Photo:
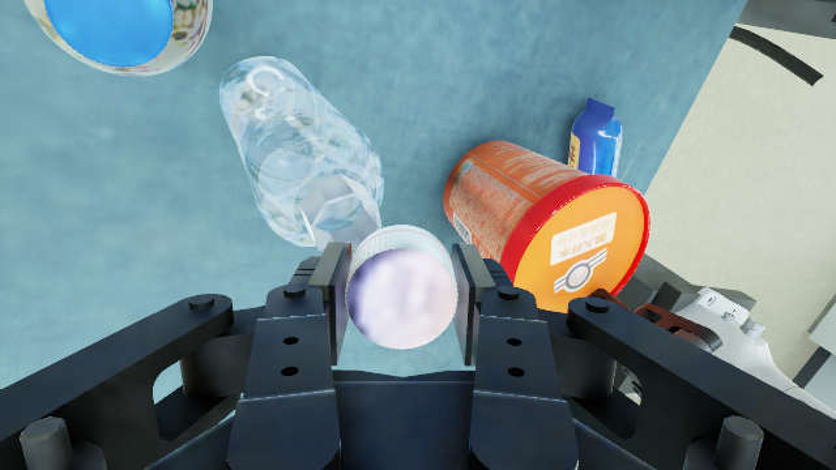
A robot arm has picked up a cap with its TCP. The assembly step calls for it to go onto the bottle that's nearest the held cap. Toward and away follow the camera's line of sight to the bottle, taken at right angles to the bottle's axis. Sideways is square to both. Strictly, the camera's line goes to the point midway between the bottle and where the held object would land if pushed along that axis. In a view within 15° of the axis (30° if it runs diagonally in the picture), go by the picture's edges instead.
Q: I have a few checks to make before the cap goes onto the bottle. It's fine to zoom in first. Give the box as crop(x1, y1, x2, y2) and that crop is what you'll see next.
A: crop(260, 130, 510, 380)
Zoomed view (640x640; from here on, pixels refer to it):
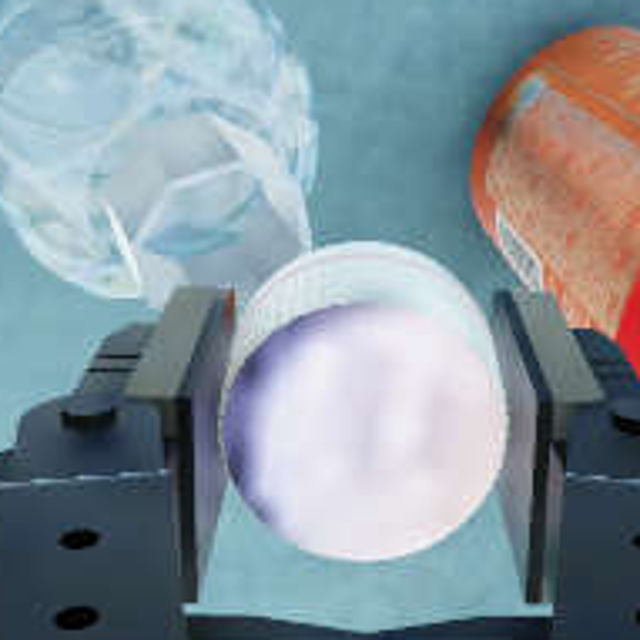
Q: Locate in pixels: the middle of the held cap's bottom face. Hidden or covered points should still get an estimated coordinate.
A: (363, 367)
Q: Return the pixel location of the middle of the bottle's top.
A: (225, 246)
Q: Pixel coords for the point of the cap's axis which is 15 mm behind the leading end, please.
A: (363, 418)
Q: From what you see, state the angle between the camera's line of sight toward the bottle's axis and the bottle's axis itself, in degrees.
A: 34
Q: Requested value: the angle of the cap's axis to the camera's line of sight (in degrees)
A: 22
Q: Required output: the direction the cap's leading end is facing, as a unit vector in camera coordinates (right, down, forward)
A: [-0.03, -0.30, 0.95]
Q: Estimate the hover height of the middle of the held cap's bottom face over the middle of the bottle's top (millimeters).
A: 33.2
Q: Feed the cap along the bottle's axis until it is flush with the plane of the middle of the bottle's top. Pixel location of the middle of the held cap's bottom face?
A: (272, 240)
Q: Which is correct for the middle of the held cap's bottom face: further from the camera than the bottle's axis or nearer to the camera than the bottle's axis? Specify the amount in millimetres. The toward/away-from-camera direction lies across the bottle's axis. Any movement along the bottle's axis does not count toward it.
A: 3.8 mm further
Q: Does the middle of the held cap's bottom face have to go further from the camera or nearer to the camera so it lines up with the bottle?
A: Nearer
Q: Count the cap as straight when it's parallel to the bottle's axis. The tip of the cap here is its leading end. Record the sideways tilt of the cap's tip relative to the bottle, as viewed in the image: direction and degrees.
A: Right, 13°
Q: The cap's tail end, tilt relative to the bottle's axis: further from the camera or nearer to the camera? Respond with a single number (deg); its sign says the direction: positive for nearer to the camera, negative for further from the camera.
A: 24
